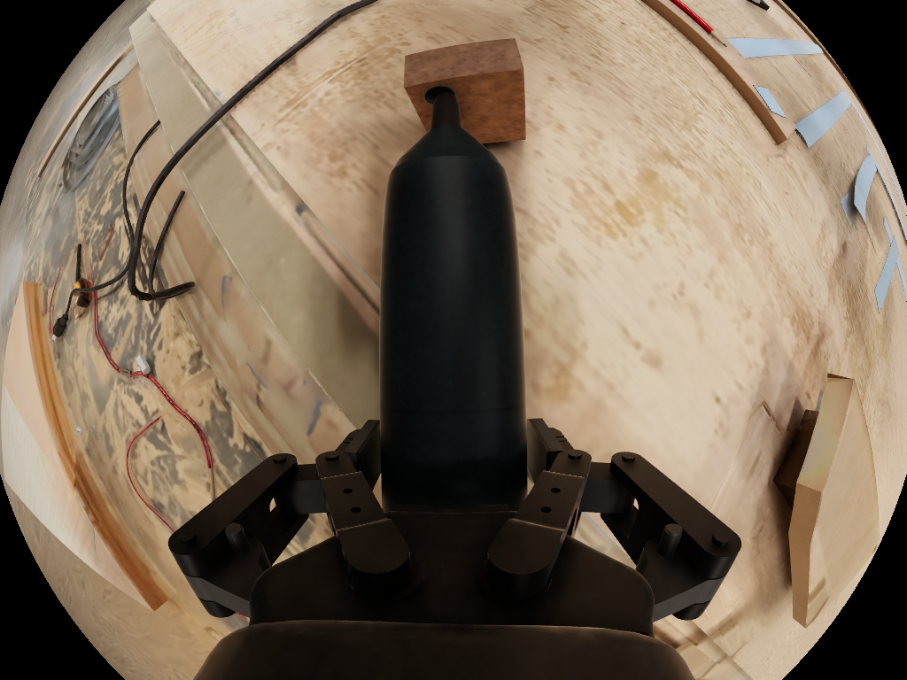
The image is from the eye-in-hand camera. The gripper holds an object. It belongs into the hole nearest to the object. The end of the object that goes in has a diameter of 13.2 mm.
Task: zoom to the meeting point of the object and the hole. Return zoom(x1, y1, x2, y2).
zoom(370, 70, 510, 210)
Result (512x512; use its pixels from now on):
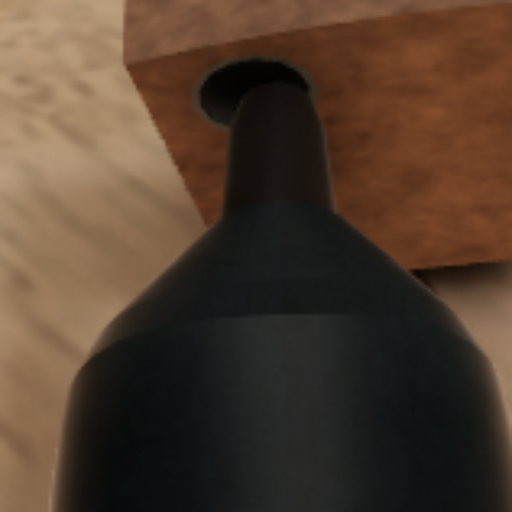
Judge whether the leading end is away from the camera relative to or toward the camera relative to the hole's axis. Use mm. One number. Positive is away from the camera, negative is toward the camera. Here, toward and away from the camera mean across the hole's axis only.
1
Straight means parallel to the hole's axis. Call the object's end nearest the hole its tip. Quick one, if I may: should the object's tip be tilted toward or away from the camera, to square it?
Toward
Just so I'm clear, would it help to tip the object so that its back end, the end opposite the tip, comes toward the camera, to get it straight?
No
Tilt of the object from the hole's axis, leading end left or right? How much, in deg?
Right, 1 deg
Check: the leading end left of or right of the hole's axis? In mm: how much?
Right, 3 mm
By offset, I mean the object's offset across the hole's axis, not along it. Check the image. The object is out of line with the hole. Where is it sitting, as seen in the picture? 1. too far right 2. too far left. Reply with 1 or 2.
1
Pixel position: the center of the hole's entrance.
[254, 96]
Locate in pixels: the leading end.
[276, 107]
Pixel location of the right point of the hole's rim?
[310, 93]
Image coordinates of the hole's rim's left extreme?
[198, 99]
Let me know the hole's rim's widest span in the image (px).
111 px
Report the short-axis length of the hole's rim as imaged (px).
71 px
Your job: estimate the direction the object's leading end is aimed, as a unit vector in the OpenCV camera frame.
[-0.02, -0.99, 0.11]
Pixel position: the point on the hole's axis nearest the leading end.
[254, 106]
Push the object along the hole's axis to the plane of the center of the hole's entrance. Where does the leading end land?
[275, 97]
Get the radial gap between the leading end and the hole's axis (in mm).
3 mm
